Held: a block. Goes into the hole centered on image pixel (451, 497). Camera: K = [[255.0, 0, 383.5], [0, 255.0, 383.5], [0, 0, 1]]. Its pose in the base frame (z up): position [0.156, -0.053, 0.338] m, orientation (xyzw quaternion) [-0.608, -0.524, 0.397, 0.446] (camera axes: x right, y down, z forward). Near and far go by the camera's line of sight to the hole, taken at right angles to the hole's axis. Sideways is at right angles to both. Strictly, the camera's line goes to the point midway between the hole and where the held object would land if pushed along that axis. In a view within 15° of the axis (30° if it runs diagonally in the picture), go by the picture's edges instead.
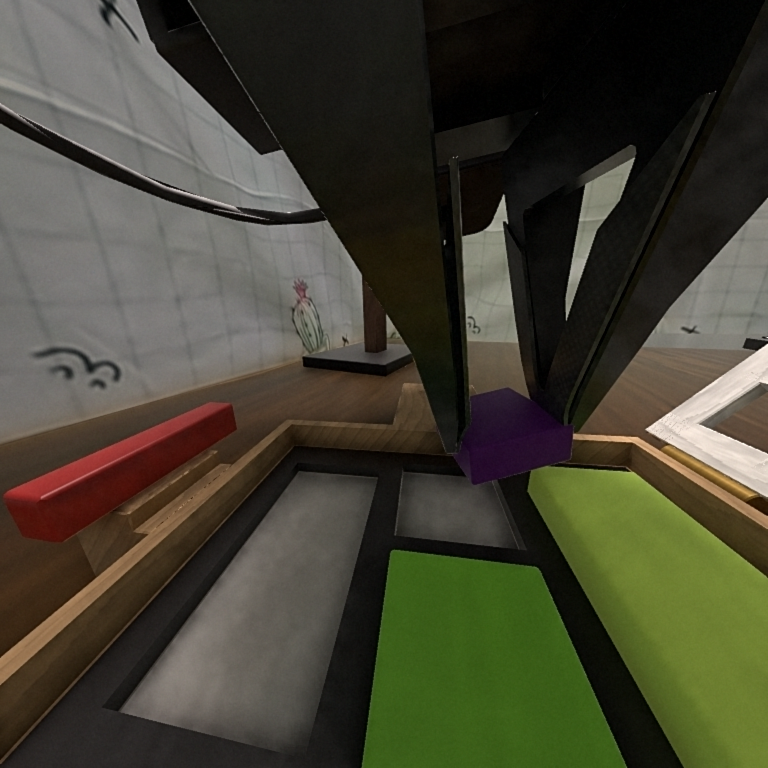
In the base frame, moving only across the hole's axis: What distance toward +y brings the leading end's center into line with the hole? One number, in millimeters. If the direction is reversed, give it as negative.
-15.5

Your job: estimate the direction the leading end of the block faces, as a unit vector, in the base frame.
[-0.05, 0.18, -0.98]

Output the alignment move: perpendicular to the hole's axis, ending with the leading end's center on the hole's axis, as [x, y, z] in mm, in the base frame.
[6.6, -15.5, 0.0]

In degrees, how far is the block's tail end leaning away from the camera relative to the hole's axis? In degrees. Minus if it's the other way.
-8

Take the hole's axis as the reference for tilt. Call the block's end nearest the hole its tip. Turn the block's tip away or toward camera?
toward

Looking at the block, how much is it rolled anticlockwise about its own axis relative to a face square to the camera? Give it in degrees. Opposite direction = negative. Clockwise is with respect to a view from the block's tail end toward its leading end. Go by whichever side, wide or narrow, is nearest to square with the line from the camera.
29

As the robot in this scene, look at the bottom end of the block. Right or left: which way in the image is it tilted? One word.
right

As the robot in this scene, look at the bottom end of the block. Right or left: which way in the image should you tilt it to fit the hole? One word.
left

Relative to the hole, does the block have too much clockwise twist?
No.

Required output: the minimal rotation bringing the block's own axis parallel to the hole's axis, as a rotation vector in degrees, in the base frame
[-10, -3, 0]

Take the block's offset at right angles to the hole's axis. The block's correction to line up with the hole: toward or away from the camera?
Toward

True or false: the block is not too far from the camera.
False

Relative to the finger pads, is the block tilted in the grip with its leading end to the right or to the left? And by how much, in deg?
0 degrees

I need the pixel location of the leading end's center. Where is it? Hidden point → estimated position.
[494, 444]

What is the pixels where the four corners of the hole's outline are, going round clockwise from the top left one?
[402, 463], [492, 469], [527, 550], [393, 535]

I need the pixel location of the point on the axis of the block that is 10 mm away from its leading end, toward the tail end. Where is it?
[493, 415]

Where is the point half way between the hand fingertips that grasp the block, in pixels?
[495, 424]

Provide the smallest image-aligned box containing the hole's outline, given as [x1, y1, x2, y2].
[393, 463, 527, 550]

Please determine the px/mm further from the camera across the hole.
2.4

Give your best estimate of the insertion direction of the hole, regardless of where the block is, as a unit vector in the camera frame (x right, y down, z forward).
[0.02, 0.96, 0.29]

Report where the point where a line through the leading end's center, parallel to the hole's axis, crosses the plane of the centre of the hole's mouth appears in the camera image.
[490, 477]

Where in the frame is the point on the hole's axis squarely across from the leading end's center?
[454, 461]

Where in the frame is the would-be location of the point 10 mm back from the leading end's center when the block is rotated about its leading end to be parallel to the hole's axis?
[497, 414]
